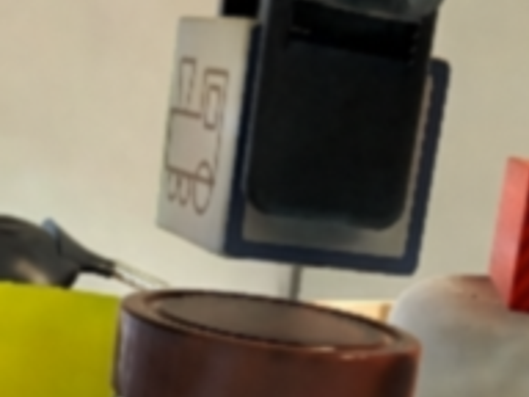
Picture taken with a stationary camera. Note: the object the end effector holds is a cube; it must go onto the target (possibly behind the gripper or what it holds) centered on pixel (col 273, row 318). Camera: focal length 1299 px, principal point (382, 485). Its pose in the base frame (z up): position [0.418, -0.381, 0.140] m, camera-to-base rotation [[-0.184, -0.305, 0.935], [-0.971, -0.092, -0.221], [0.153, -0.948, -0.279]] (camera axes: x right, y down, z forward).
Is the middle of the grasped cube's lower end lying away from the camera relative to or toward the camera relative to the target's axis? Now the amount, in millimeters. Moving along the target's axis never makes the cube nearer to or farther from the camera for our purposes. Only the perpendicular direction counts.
Hard to tell from this view: somewhere between 1.0 mm toward and 10.0 mm away. A closer look or another angle would help.
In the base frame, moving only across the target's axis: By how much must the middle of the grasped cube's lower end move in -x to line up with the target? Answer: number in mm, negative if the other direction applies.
5.5
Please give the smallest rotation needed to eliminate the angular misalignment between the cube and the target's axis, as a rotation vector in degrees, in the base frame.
[-1, 0, 0]
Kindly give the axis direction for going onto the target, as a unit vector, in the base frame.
[0.00, 0.00, -1.00]
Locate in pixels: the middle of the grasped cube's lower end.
(280, 251)
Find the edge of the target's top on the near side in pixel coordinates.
(269, 347)
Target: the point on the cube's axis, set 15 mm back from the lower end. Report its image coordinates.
(295, 146)
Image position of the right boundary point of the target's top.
(424, 340)
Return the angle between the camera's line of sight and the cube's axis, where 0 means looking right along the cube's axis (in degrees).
84
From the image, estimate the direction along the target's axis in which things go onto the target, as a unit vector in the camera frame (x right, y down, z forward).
[-0.15, 0.95, 0.28]
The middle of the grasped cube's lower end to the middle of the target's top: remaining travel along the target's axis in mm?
8.9 mm
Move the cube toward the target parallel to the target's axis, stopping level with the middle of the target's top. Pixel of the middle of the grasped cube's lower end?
(272, 312)
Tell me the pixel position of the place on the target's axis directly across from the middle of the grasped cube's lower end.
(281, 256)
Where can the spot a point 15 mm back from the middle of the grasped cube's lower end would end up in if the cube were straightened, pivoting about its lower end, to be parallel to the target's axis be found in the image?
(294, 145)
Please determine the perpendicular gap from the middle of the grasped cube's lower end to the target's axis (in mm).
5.5
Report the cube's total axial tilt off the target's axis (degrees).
1
